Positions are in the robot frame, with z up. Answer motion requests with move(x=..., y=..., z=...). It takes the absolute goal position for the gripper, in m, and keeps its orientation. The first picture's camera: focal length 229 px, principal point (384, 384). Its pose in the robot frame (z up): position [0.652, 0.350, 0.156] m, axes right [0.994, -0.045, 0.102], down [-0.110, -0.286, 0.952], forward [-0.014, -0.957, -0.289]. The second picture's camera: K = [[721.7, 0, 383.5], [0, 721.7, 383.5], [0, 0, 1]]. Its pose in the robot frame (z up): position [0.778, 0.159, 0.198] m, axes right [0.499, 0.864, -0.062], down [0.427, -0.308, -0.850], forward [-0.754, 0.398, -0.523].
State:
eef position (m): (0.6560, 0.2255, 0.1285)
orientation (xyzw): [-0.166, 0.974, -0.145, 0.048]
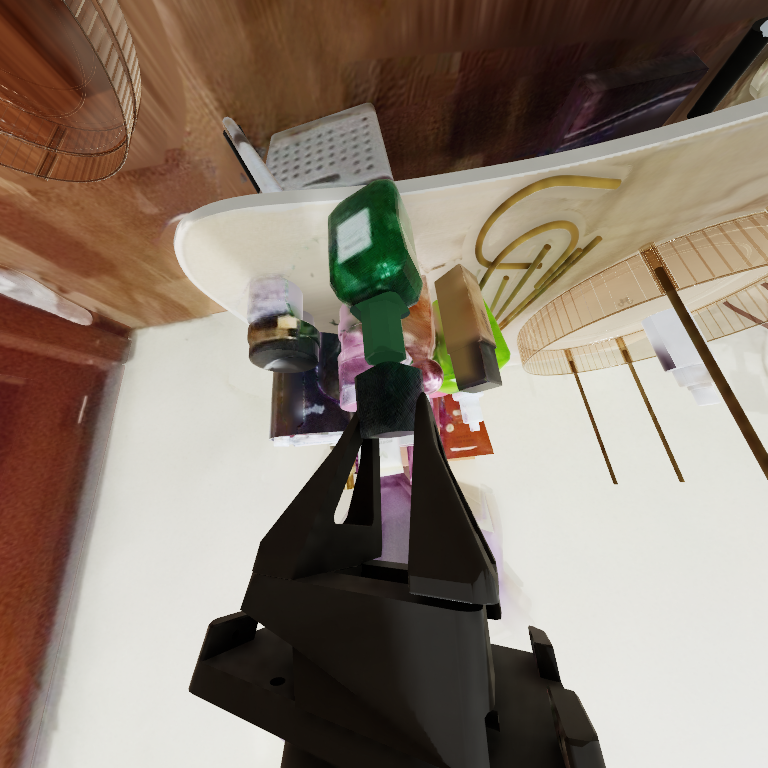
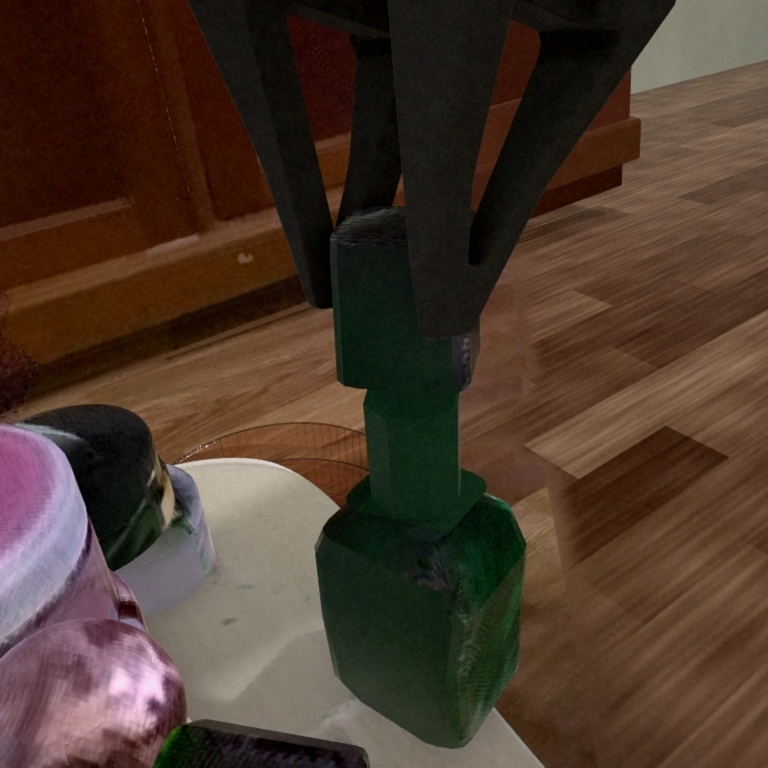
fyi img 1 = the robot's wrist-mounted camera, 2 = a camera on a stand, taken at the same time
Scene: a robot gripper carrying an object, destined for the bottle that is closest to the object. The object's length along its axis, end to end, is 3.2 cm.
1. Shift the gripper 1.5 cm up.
move(x=0.6560, y=0.2255, z=0.1435)
